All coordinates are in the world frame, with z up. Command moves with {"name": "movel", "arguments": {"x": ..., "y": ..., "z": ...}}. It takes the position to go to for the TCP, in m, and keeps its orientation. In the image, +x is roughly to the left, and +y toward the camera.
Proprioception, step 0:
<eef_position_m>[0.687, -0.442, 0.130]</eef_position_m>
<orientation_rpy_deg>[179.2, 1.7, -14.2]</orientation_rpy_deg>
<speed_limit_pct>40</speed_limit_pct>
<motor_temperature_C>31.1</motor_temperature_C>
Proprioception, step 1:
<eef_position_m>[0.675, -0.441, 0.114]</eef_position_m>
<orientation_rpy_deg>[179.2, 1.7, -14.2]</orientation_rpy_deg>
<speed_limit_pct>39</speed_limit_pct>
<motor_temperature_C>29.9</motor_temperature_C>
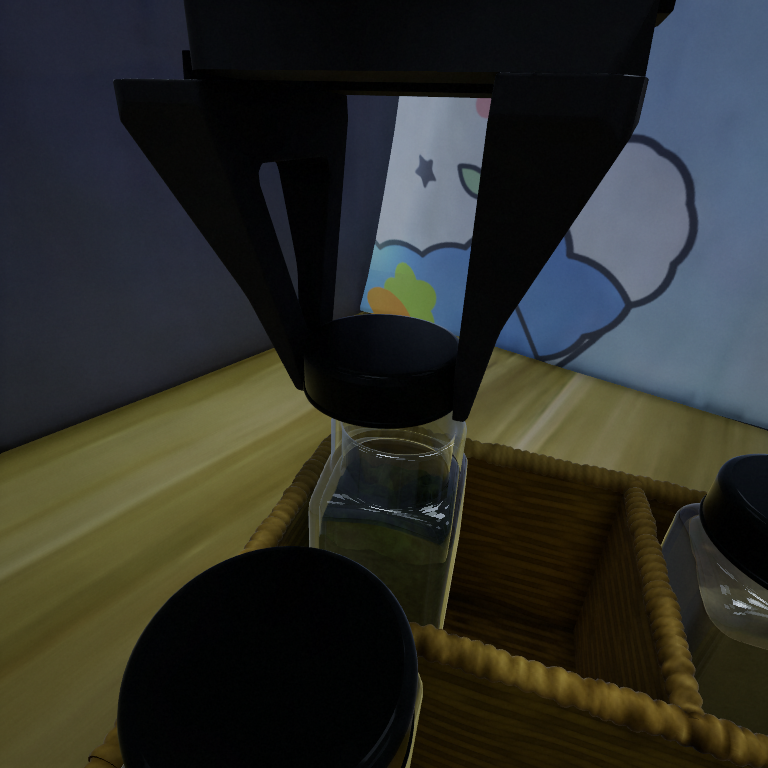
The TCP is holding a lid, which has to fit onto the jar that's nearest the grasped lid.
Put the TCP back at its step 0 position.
{"name": "movel", "arguments": {"x": 0.687, "y": -0.442, "z": 0.130}}

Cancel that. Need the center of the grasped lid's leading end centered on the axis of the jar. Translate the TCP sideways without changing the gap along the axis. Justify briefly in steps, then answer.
Now at [0.675, -0.441, 0.114]
Move by [-0.005, 0.004, 0.000]
x: 0.675 - 0.005 = 0.670
y: -0.441 + 0.004 = -0.437
z: 0.114 + 0.000 = 0.114
Answer: {"name": "movel", "arguments": {"x": 0.670, "y": -0.437, "z": 0.114}}
